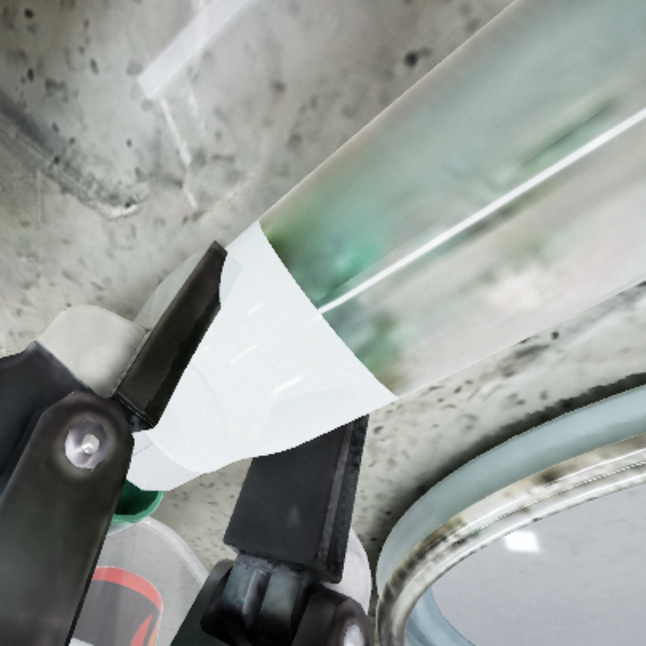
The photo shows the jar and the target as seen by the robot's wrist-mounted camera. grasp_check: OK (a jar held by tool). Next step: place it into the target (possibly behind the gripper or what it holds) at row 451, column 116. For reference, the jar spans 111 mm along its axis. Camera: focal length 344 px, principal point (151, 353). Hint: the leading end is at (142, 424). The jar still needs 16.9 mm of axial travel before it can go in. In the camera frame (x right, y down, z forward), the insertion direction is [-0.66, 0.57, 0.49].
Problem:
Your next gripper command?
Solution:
Swing the jar's back end 2° further from the camera, pivoting on its leading end. Shift the jar 2 mm toward the bottom of the picture and 4 mm further from the camera. Then push it straight in.
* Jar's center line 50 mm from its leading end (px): (303, 315)
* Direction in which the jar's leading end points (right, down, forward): [-0.66, 0.55, 0.52]
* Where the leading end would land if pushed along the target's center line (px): (106, 451)
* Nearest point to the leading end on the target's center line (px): (153, 425)
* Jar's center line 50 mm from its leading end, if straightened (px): (301, 311)
